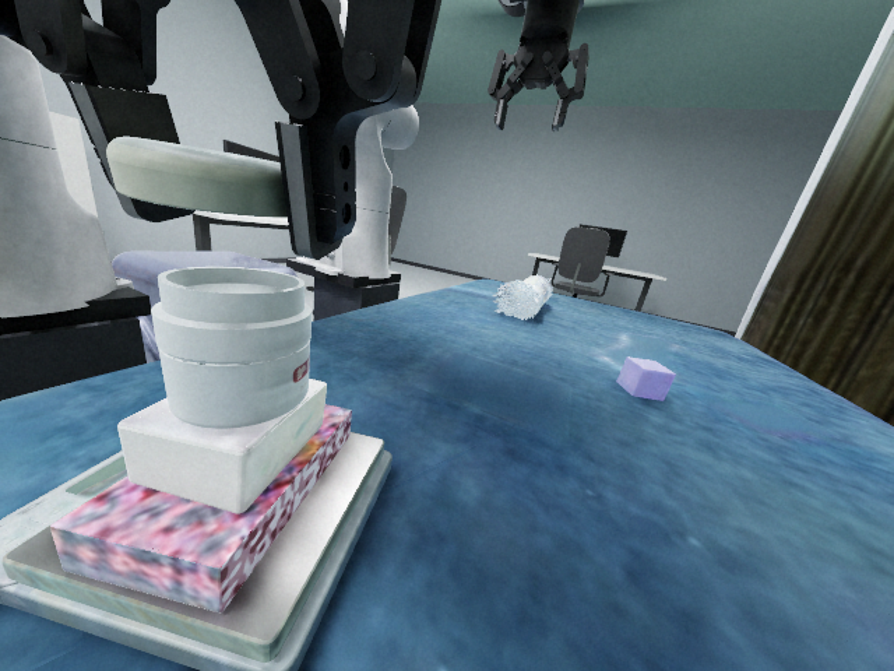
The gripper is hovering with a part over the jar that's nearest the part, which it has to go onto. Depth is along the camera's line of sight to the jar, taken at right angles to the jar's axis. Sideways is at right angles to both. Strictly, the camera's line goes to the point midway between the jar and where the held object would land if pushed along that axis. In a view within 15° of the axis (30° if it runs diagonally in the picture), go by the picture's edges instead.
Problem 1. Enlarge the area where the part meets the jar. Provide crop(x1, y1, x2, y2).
crop(90, 40, 450, 400)
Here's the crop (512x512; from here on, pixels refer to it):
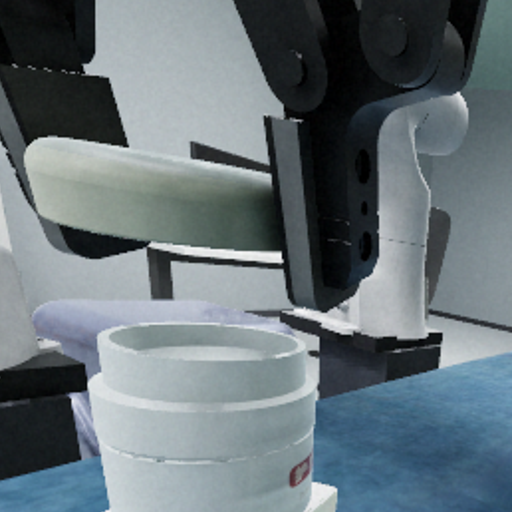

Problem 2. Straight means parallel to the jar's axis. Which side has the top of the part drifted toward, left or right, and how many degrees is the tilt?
Left, 3°

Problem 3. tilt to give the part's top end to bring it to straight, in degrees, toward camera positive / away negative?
-6°

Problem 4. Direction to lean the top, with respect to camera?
Away from the camera.

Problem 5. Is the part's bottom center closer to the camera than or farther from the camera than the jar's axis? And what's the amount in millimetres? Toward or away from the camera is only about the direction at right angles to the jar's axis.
Can't tell exactly from this view: probably between 4 mm closer and 6 mm farther. I'd look again from closer, or from another side.
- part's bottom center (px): (203, 229)
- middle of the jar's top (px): (212, 339)
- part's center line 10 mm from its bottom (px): (198, 182)
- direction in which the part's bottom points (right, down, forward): [-0.17, 0.89, 0.43]
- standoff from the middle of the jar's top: 26 mm
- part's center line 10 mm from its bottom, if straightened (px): (201, 183)
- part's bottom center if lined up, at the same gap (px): (206, 230)
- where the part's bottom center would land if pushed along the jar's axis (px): (210, 339)
